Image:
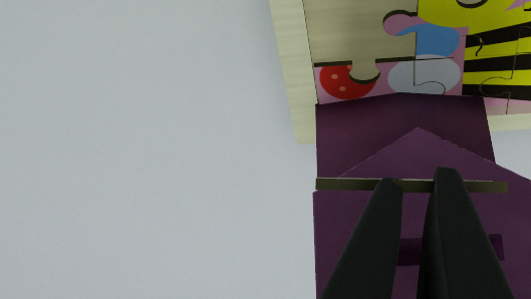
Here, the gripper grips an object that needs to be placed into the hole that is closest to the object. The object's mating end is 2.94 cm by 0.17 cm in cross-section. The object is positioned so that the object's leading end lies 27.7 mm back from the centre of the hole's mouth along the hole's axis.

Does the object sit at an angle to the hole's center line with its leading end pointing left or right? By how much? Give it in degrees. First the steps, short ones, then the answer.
Leading end at (390, 182)
30 mm back along its center line: (404, 184)
If it were straight, that would be at (398, 134)
The difference has a component of 5.1 px right
At about 6.09 px/mm, that's 5.1 / 6.09 = 0.8 mm
Its rear end leans asin(0.8 / 30) = 2° that way, so its leading end points left
Answer: Left, 2°
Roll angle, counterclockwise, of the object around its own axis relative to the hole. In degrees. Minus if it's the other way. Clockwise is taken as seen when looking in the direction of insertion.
-4
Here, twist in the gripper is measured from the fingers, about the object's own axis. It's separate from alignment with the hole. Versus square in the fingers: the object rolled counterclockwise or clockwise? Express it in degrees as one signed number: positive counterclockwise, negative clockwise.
7
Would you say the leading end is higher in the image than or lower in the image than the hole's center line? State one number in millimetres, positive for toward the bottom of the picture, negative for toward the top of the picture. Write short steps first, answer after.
Leading end at (390, 182), hole at (429, 250)
Gap along the axis ≈ 27.7 mm
Pushed straight in, it lands at (384, 214)
Its miss has a component of 36.2 px toward the top of the picture
Scale that way ≈ 4.33 px/mm
Offset = 36.2 / 4.33 = 8.4 mm
Answer: -8.4
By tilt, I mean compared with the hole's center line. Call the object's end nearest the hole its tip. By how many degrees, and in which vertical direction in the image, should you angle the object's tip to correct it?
16° down
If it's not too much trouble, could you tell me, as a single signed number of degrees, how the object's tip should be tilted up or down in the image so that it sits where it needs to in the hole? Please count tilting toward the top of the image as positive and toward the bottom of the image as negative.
-16°
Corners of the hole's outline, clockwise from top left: (354, 241), (501, 233), (504, 260), (355, 268)
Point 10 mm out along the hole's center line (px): (433, 242)
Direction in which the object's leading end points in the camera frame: [-0.04, 0.10, 0.99]
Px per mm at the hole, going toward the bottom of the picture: 4.4
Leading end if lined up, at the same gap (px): (442, 224)
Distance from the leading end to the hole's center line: 13.1 mm
